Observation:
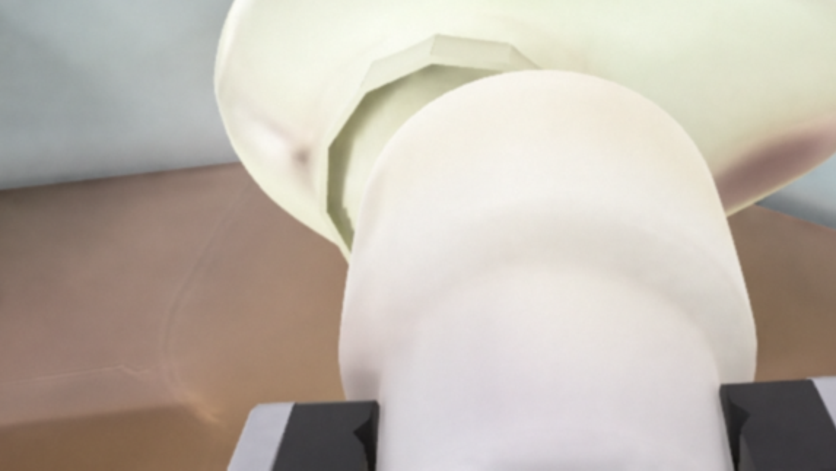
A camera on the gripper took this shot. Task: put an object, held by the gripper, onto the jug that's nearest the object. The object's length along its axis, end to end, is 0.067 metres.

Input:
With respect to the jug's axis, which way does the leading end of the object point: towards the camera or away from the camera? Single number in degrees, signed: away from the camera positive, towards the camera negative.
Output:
-6

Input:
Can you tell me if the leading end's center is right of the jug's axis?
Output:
Yes

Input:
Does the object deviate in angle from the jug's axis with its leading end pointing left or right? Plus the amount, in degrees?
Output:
Left, 1°

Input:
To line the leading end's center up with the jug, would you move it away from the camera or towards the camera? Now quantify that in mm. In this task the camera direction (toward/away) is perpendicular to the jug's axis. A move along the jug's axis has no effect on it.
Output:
Away, 1.2 mm

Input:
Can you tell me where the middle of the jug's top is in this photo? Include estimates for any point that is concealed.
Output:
x=457, y=193

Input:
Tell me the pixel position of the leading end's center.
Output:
x=536, y=230

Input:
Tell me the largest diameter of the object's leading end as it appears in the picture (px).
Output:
354 px

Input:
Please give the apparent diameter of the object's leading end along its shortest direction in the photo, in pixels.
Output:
297 px

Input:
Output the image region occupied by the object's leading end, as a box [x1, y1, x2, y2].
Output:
[362, 66, 714, 364]

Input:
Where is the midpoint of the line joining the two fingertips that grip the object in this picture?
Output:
x=548, y=428

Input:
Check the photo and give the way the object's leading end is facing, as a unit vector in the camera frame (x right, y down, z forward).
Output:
[0.04, -0.52, 0.85]

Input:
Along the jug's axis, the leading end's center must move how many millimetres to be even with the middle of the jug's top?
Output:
15.6 mm

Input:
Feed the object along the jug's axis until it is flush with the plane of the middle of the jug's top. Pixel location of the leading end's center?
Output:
x=534, y=191

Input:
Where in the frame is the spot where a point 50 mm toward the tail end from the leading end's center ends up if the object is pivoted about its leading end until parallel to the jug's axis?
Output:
x=544, y=424
